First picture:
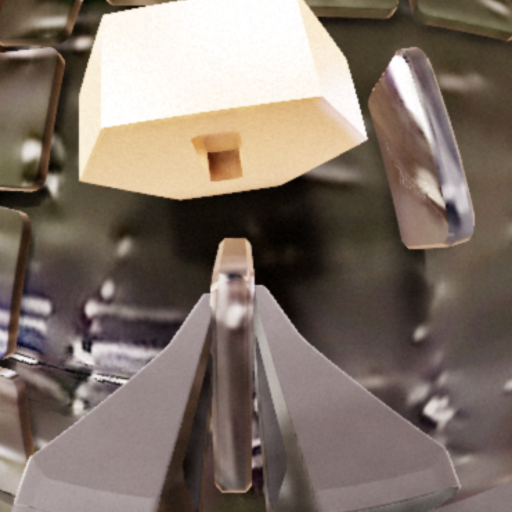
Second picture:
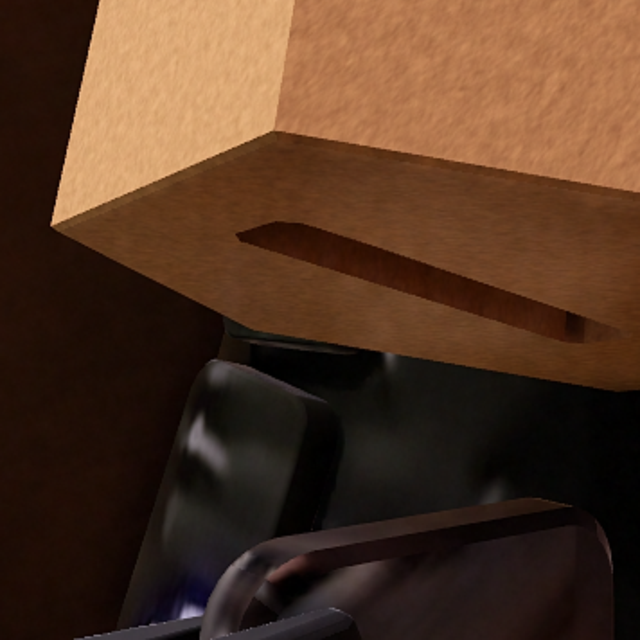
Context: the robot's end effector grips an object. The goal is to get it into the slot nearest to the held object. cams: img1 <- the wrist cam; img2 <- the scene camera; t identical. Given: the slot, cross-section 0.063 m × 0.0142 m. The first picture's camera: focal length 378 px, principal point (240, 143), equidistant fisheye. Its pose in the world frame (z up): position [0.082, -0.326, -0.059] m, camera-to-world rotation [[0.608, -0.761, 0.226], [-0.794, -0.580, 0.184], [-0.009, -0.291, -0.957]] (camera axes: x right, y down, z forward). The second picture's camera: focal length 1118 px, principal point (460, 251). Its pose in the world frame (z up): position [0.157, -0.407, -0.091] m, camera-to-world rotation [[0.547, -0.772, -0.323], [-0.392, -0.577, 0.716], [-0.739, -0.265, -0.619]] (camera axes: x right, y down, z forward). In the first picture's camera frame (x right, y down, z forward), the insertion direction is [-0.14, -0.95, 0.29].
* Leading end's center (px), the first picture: (234, 250)
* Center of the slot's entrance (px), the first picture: (222, 162)
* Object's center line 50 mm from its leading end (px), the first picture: (234, 377)
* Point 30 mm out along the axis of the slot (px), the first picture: (234, 248)
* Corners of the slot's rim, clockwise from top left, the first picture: (189, 137), (241, 129), (243, 177), (210, 182)
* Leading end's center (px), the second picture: (430, 520)
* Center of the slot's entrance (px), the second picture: (453, 291)
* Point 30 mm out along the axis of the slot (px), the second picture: (429, 515)
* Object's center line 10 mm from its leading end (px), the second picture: (429, 598)
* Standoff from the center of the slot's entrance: 30.5 mm
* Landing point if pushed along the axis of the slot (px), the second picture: (454, 292)
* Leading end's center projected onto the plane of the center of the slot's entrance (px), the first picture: (221, 162)
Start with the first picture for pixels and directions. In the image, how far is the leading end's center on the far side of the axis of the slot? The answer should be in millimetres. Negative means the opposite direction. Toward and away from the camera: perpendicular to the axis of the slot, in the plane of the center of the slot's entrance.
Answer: +0.4
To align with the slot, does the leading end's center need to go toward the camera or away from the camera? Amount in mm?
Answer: Toward, 0.4 mm
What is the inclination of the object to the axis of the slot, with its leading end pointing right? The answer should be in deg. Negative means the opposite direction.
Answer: +8
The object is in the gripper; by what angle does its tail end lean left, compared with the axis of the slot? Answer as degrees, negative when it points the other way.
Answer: +8
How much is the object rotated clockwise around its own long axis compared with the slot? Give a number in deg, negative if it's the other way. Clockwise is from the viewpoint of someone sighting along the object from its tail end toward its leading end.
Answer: 0
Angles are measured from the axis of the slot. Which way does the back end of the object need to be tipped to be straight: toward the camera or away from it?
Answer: The back end needs to be tipped toward the camera.
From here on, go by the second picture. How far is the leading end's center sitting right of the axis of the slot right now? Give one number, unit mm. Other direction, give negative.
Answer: +0.2
